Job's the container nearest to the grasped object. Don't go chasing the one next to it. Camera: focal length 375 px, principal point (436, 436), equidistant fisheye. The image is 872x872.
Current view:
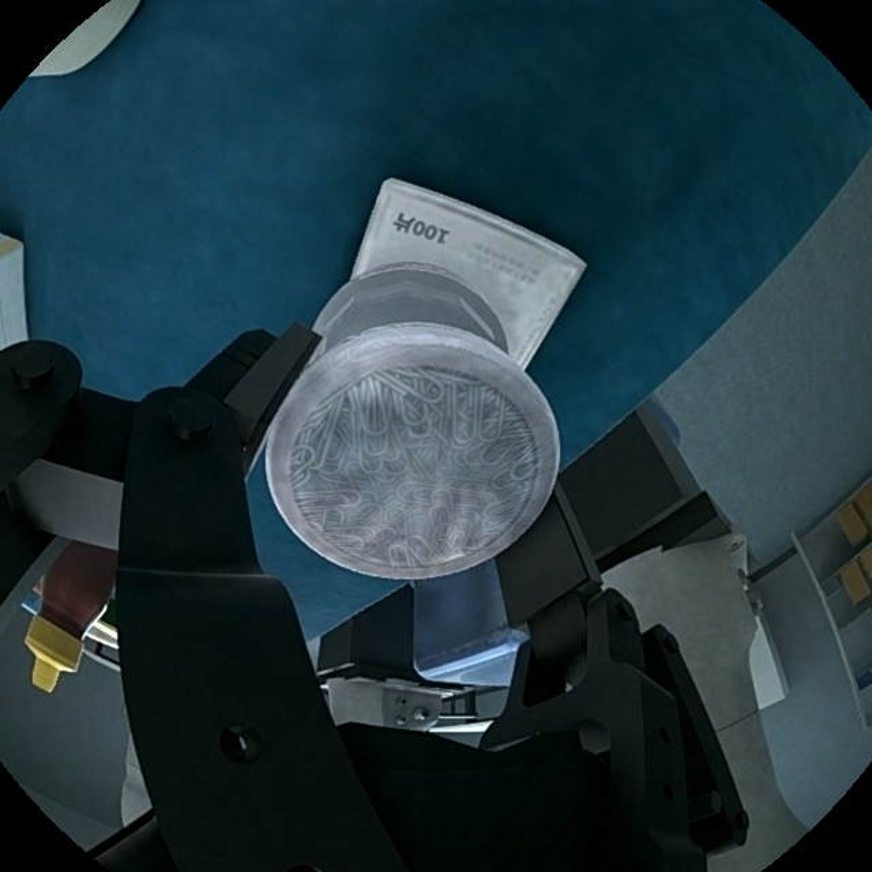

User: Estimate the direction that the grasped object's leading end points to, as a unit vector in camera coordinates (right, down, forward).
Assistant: [-0.11, -0.50, 0.86]
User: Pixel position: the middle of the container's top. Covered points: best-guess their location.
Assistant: (406, 382)
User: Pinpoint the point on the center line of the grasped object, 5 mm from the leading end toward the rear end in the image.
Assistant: (414, 473)
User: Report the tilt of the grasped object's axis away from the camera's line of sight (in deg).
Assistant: 34
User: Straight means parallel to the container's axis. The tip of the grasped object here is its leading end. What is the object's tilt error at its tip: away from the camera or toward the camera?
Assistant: The tip is off by 12° away from the camera.
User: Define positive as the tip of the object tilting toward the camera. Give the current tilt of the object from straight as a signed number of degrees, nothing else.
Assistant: -12
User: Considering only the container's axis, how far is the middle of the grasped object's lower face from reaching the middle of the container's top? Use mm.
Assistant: 31 mm
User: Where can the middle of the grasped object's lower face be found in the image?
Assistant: (413, 460)
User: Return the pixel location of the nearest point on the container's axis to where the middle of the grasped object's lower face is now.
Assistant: (399, 460)
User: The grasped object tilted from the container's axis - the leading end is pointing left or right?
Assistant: Left
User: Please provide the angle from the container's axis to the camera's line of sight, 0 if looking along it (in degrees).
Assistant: 34
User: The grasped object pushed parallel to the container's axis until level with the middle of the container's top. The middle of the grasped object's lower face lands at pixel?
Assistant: (416, 382)
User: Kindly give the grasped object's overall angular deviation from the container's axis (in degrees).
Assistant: 13
